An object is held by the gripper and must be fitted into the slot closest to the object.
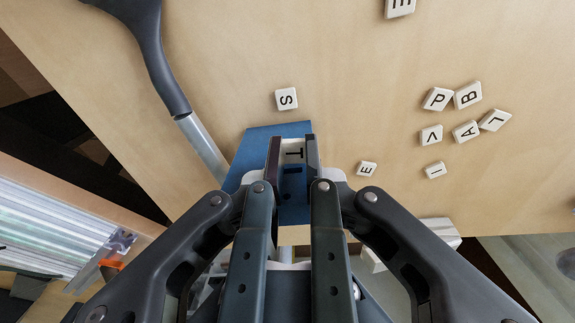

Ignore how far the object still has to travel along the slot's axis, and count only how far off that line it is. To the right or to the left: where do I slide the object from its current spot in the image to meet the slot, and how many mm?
To the left, 6 mm
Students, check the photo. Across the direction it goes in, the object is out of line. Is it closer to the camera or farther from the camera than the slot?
Farther
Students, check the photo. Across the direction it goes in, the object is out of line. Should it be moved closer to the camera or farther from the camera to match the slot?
Closer
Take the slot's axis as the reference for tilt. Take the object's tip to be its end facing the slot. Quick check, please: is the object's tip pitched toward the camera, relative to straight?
No
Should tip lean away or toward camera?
toward
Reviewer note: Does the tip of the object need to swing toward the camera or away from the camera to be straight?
The tip needs to swing 5.7° toward the camera.
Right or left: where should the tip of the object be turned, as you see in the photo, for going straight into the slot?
right
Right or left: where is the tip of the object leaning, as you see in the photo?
left
